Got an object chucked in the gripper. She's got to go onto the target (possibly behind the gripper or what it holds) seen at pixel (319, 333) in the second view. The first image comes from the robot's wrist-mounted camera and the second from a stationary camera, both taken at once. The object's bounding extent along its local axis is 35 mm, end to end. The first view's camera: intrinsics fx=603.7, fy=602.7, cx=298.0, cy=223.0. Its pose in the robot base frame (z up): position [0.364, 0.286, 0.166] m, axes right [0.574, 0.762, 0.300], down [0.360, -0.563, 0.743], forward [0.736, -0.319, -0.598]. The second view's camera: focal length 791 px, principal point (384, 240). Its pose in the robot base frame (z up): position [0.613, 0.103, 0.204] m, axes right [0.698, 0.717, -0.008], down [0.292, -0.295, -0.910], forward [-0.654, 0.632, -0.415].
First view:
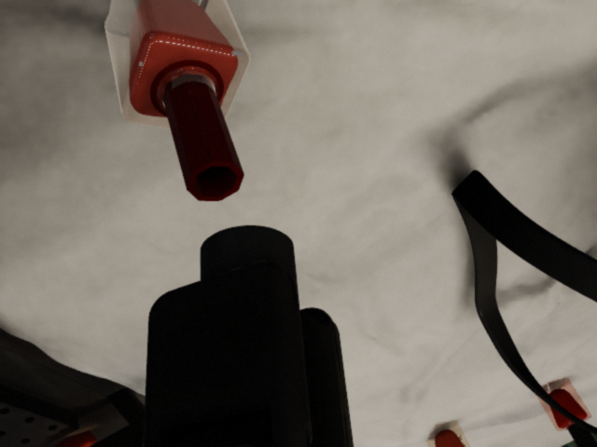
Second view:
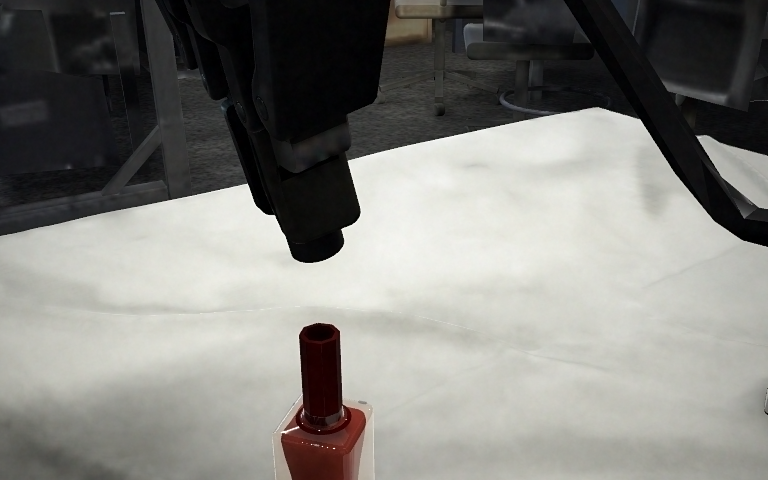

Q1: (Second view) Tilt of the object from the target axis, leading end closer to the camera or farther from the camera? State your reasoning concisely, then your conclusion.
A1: If it were straight, the object would be seen about 65° from end-on
It's seen about 58° from end-on
Its tail end leans 65 - 58 = 7° closer to the camera, so its leading end points farther from the camera
So: Farther
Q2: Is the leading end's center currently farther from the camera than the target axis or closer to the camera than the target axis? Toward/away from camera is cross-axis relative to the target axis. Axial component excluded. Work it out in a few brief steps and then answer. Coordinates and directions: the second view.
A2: The second view: leading end at (318, 247), target at (319, 333)
The first view: leading end at (247, 249), target at (215, 182)
Let g be the gap along the axis, d the offset away from the second view's camera, and s the offset to the right in the second view
s ≈ 0.8 mm
In the second view it looks 26.2 mm out along the axis: 0.86 g + 0.52 d = 26.2
In the first view it looks 13.2 mm out along the axis: 0.73 g - 0.68 d + 0.09 s = 13.2
Solving: g = 25.6 mm, d = 8.1 mm
So: Farther
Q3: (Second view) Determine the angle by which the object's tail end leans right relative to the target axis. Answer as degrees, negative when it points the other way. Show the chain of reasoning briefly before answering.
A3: Leading end at (318, 247)
10 mm back along its center line: (309, 220)
If it were straight, that would be at (316, 217)
The difference has a component of 6.9 px left
At about 3.33 px/mm, that's 6.9 / 3.33 = 2.1 mm
Its tail end leans asin(2.1 / 10) = 12° that way, so its leading end points right
So: -12
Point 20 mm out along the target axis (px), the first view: (237, 253)
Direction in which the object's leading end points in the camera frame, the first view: [-0.09, -0.85, 0.53]
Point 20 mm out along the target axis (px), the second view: (316, 275)
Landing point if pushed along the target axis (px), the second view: (321, 319)
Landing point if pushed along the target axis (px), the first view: (216, 153)
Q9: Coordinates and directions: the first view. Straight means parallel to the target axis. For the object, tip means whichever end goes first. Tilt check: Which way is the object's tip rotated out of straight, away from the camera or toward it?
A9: The tip is rotated 6° toward the camera.
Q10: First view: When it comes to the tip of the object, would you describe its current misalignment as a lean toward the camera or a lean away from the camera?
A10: Toward
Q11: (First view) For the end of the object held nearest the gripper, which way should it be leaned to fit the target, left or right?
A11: right
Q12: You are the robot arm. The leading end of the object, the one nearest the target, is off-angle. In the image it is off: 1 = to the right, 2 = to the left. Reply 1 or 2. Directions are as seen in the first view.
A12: 1
